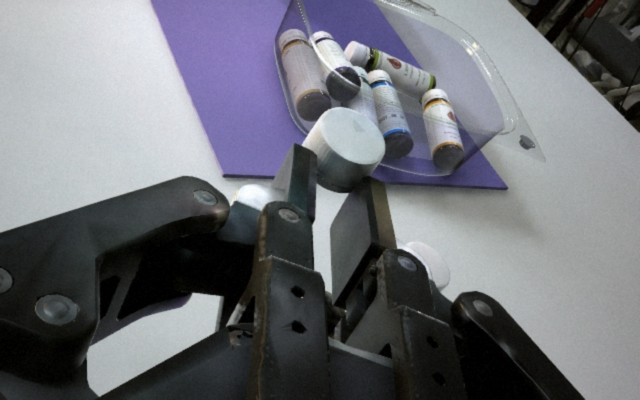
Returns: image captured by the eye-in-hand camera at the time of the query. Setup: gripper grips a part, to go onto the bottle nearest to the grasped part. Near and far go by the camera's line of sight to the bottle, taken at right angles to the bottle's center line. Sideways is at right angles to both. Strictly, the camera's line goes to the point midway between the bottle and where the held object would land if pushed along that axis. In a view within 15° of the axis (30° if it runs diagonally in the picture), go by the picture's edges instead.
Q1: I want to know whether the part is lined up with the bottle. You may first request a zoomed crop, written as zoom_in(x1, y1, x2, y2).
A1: zoom_in(180, 40, 490, 350)
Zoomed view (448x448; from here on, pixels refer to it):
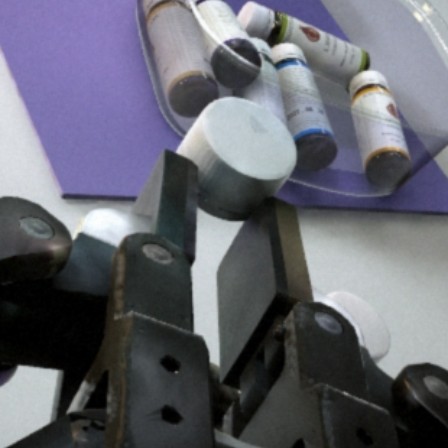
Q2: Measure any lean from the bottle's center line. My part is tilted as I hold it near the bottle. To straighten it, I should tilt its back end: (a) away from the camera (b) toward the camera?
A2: a
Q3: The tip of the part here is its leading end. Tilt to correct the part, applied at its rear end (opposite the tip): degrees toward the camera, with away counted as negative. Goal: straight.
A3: -9°
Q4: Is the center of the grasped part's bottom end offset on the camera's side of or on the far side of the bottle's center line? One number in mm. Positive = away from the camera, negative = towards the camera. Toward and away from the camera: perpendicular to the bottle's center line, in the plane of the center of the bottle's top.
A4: 10
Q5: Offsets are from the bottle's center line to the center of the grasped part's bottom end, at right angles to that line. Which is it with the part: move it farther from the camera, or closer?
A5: Move it closer to the camera, 10 mm.
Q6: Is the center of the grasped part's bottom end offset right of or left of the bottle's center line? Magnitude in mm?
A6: 26 mm left
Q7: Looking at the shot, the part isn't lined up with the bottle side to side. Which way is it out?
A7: Left
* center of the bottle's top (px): (209, 390)
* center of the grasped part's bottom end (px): (220, 179)
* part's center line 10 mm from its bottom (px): (242, 148)
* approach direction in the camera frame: [-0.47, 0.65, 0.60]
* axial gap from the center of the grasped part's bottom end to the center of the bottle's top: 39 mm
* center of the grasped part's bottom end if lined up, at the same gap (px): (304, 281)
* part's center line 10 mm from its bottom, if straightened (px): (244, 144)
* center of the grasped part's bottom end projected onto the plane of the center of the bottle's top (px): (138, 294)
